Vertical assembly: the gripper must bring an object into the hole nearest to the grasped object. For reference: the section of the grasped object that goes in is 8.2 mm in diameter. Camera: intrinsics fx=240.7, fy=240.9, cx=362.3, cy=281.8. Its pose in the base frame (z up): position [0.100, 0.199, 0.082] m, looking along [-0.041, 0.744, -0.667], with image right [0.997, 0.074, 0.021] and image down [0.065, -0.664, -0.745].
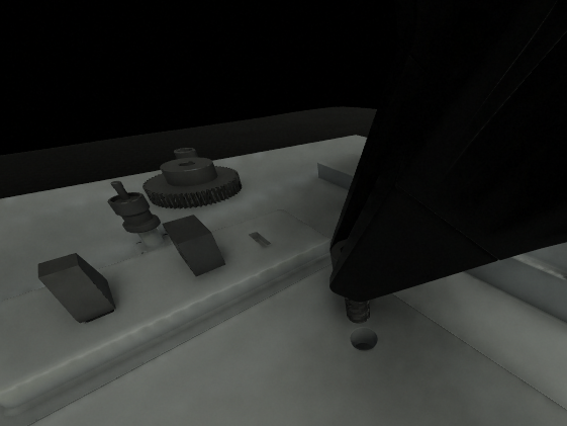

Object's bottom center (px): (358, 314)
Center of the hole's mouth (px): (363, 338)
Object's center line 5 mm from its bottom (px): (357, 305)
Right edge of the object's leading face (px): (370, 314)
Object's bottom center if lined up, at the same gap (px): (363, 337)
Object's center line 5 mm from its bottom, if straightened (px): (358, 305)
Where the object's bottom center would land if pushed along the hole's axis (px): (358, 315)
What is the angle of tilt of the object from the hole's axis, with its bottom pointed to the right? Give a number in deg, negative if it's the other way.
4
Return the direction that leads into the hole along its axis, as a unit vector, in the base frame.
[0.00, 0.00, -1.00]
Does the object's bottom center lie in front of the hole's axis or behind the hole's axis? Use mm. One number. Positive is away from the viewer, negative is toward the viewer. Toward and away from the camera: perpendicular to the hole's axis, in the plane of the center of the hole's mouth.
9.5
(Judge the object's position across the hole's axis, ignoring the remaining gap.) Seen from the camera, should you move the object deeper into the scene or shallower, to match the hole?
Shallower
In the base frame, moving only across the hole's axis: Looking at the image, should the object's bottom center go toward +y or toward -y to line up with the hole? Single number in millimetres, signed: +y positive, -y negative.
-9.4
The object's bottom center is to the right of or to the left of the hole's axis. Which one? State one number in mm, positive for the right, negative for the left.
-2.1
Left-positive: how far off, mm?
2.1 mm
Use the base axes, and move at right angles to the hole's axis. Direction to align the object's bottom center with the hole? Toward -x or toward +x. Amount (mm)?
+x, 2.6 mm
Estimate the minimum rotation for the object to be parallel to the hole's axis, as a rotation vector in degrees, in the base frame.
[0, 4, 0]
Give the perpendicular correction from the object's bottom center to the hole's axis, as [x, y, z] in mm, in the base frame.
[2.6, -9.4, 0.0]
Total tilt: 4°
